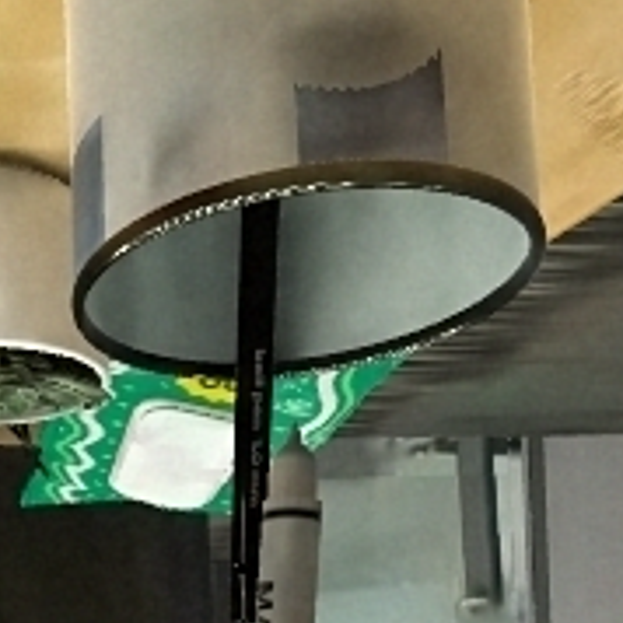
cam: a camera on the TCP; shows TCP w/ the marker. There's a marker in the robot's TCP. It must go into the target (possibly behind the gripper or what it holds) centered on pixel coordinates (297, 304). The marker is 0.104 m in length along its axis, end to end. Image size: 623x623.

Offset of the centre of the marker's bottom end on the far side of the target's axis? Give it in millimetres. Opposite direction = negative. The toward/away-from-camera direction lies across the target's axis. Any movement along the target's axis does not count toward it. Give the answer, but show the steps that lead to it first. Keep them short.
Leading end at (295, 422), target at (297, 304)
Gap along the axis ≈ 14.5 mm
Pushed straight in, it lands at (291, 342)
Its miss has a component of 37.3 px further from the camera
Scale that way ≈ 2.19 px/mm
Offset = 37.3 / 2.19 = 17.0 mm
Answer: 17.0
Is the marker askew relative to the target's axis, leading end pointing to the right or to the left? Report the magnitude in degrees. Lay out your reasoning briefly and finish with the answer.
Leading end at (295, 422)
30 mm back along its center line: (287, 585)
If it were straight, that would be at (303, 586)
The difference has a component of 15.3 px to the left
At about 5.62 px/mm, that's 15.3 / 5.62 = 2.7 mm
Its tail end leans asin(2.7 / 30) = 5° that way, so its leading end points to the right
Answer: right, 5°
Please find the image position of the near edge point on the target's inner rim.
(292, 192)
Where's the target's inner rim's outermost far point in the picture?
(299, 374)
